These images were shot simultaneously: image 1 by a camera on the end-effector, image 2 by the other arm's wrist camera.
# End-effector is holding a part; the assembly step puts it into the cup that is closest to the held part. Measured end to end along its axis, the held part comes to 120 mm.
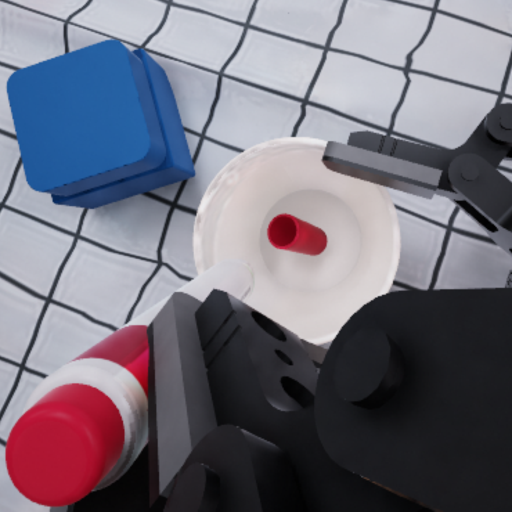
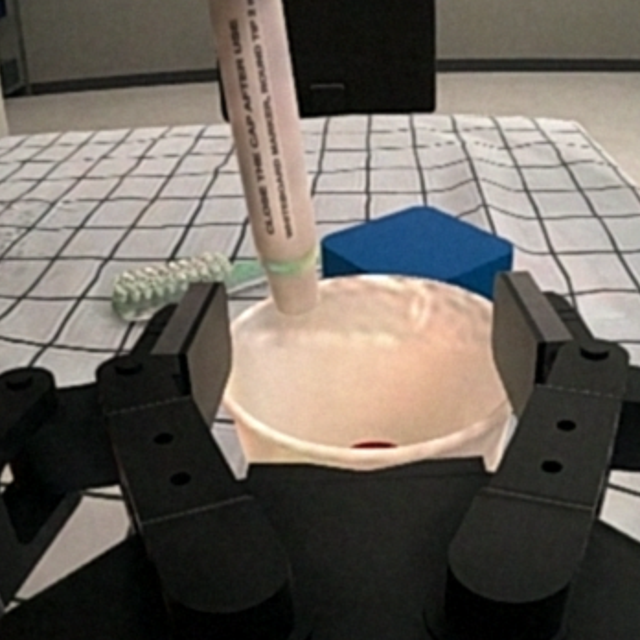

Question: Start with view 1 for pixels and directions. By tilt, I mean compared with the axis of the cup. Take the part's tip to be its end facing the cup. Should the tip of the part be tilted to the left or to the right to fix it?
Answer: The tip should be tilted to the right.

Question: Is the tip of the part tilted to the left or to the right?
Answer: The tip is tilted to the left.

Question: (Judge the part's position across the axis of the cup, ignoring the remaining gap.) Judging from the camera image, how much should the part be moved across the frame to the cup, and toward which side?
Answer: 19 mm toward the right

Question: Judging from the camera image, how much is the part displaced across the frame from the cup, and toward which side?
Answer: 19 mm toward the left

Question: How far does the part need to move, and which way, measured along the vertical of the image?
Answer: 12 mm toward the top

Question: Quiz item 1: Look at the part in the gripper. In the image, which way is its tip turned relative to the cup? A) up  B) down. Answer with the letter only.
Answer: A
